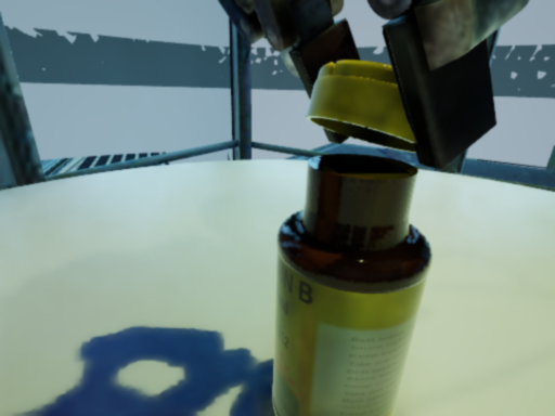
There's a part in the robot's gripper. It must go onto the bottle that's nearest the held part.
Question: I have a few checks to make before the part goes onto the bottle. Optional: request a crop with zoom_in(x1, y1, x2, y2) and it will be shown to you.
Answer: zoom_in(280, 30, 500, 250)
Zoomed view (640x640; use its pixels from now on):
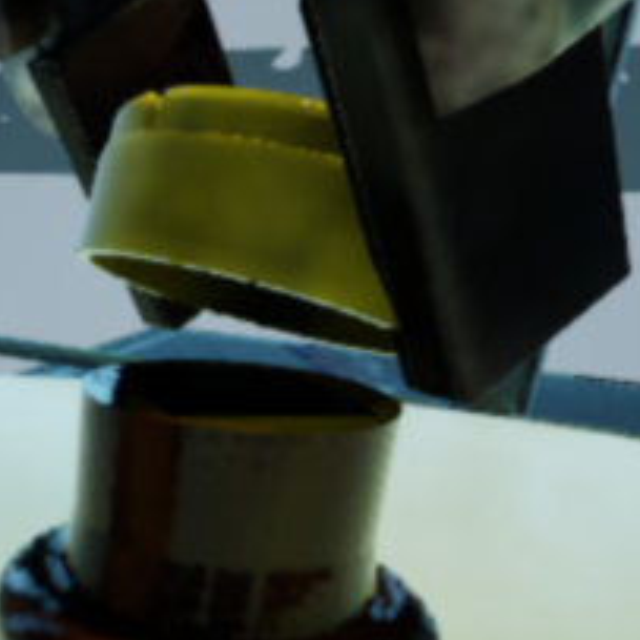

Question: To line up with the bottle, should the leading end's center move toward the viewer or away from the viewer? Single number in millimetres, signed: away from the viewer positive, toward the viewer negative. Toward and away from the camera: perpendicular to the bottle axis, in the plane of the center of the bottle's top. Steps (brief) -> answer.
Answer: Leading end at (248, 306), bottle at (235, 390)
Gap along the axis ≈ 7.7 mm
Pushed straight on, it lands at (239, 376)
Its miss has a component of 14.8 px away from the viewer
Scale that way ≈ 1.96 px/mm
Offset = 14.8 / 1.96 = 7.6 mm
=> -7.6

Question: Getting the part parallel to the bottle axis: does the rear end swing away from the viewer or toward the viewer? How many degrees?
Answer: Toward, 14°

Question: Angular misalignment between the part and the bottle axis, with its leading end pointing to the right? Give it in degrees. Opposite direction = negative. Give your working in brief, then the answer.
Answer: Leading end at (248, 306)
10 mm back along its center line: (281, 213)
If it were straight, that would be at (261, 208)
The difference has a component of 20.3 px to the right
At about 9.85 px/mm, that's 20.3 / 9.85 = 2.1 mm
Its rear end leans asin(2.1 / 10) = 12° that way, so its leading end points to the left
=> -12

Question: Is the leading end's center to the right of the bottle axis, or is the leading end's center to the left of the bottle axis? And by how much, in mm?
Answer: Right, 0.2 mm
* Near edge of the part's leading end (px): (263, 284)
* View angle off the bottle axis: 78°
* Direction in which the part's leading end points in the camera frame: [-0.29, 0.94, 0.19]
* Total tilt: 18°
